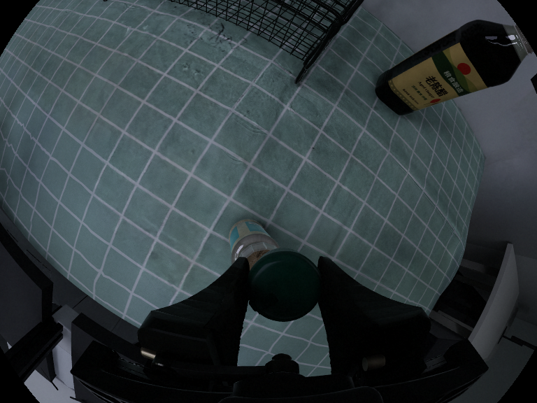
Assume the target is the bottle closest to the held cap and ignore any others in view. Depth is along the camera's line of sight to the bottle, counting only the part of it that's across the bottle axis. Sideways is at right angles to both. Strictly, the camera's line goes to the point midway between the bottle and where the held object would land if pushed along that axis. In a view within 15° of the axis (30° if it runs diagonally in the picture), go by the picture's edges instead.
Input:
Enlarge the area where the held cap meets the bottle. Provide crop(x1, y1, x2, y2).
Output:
crop(210, 180, 350, 320)
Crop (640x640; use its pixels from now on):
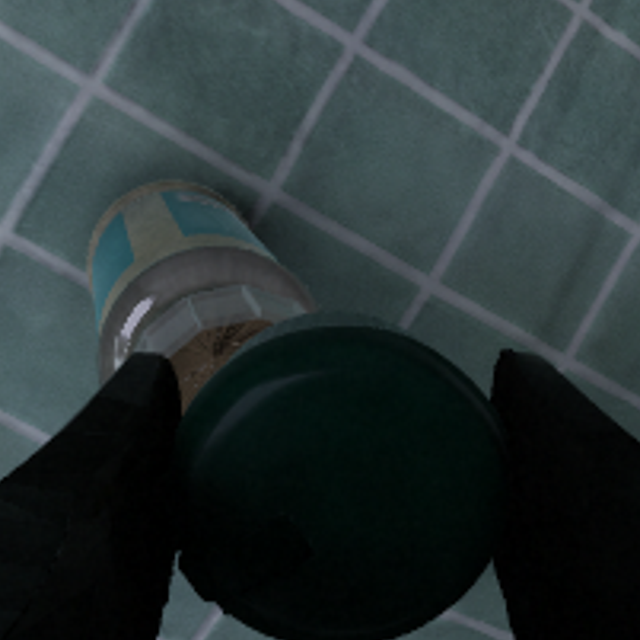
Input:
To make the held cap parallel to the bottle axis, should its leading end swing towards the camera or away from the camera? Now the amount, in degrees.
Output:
12° towards
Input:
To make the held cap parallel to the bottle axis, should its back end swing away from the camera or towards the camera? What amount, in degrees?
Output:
12° away
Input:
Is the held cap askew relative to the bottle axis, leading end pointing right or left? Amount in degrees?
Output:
11° right
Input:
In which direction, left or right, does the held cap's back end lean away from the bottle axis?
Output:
left
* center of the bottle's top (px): (248, 422)
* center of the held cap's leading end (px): (333, 438)
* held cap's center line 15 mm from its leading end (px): (334, 480)
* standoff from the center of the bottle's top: 8 mm
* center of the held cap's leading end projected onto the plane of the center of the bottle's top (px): (317, 415)
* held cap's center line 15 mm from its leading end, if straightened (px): (369, 490)
